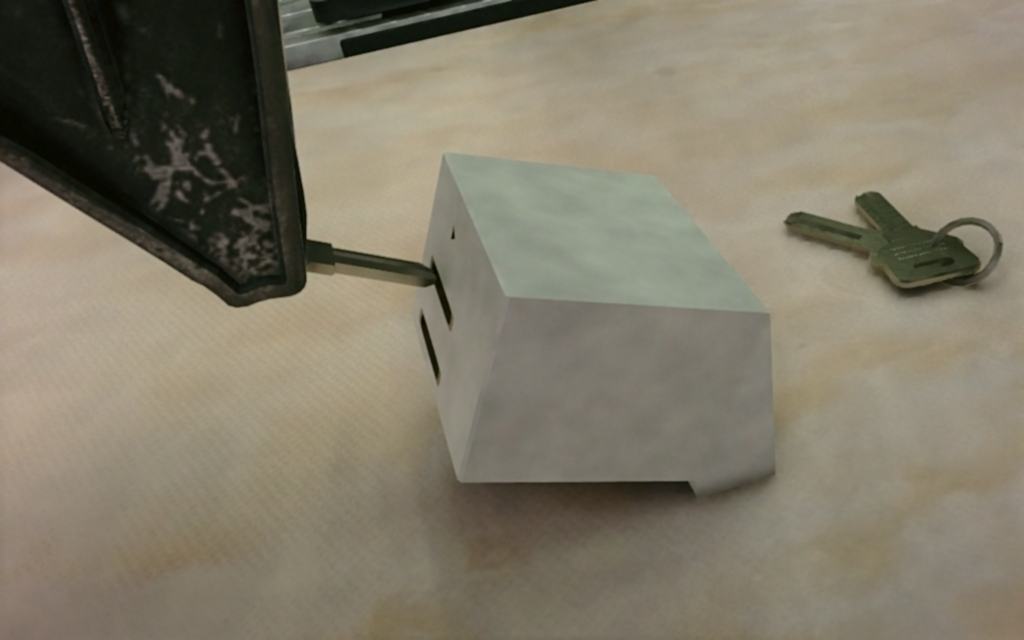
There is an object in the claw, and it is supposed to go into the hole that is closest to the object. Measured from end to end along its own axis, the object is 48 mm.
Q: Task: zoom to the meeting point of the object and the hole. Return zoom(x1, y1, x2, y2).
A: zoom(230, 110, 490, 370)
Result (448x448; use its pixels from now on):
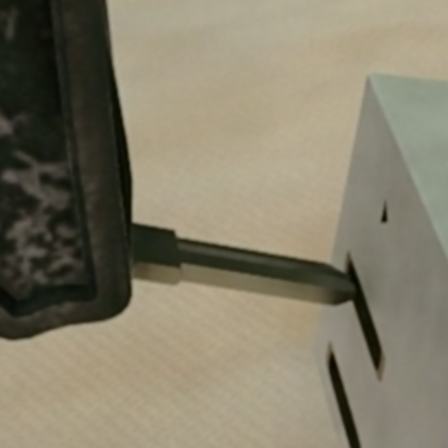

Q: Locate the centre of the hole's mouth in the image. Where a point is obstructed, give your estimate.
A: [363, 313]

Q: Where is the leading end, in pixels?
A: [351, 287]

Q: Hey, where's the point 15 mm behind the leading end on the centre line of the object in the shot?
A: [208, 263]

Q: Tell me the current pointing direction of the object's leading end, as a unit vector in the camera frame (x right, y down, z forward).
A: [0.92, 0.14, 0.37]

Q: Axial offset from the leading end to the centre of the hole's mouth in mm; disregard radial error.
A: 1.0 mm

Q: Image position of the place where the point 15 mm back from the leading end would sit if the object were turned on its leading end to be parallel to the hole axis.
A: [205, 277]

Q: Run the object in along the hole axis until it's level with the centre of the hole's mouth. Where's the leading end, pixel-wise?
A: [361, 287]

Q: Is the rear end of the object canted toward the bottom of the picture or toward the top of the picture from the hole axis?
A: Up

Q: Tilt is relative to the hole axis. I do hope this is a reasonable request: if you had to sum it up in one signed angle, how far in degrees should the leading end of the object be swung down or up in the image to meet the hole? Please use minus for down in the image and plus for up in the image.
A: +5°

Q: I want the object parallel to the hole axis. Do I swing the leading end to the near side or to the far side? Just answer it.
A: Near side

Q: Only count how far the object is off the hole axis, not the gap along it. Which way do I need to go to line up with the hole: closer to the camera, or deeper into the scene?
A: Closer to the camera.

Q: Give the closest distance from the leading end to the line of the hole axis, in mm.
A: 3.0
